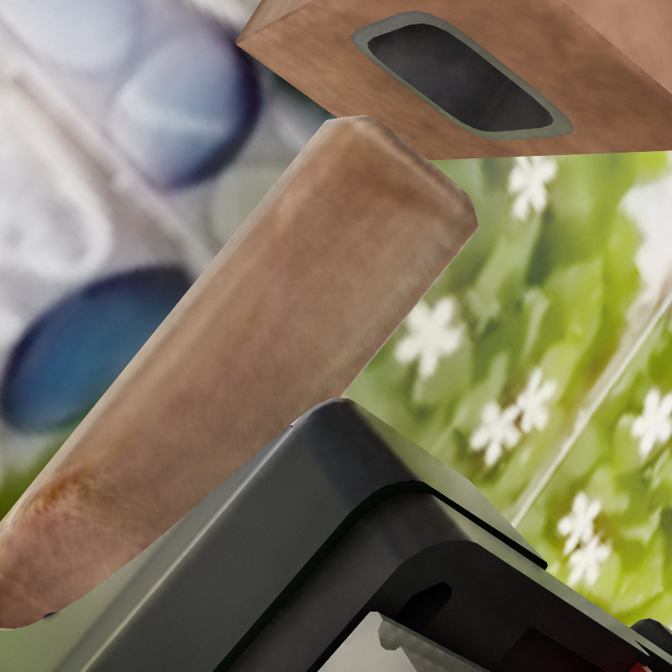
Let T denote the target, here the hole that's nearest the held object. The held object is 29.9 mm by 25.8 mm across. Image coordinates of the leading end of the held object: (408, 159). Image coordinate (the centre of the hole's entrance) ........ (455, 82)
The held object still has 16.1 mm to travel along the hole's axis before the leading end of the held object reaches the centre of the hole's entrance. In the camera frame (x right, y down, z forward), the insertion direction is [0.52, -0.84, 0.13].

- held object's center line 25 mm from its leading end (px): (319, 269)
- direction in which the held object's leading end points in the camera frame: [0.63, -0.78, 0.00]
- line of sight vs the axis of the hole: 67 deg
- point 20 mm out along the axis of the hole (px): (400, 176)
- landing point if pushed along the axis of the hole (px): (452, 84)

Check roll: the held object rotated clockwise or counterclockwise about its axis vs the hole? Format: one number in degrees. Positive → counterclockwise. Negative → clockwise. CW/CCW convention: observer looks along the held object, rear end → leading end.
9

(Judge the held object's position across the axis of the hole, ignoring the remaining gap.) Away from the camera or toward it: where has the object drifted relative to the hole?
Away from it

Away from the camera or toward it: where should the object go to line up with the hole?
Toward it

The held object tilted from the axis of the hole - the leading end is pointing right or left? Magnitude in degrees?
right, 9 deg

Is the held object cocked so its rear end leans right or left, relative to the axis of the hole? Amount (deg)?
left, 9 deg

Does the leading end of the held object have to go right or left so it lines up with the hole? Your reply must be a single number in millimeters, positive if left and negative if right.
-0.3

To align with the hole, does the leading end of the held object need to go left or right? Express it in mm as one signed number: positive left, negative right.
-0.3

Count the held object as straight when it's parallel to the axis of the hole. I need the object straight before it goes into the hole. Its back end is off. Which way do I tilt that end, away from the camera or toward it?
Toward the camera.

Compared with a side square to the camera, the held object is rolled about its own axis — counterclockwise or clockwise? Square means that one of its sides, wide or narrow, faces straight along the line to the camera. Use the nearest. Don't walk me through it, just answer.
clockwise
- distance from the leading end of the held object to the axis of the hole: 1.6 mm
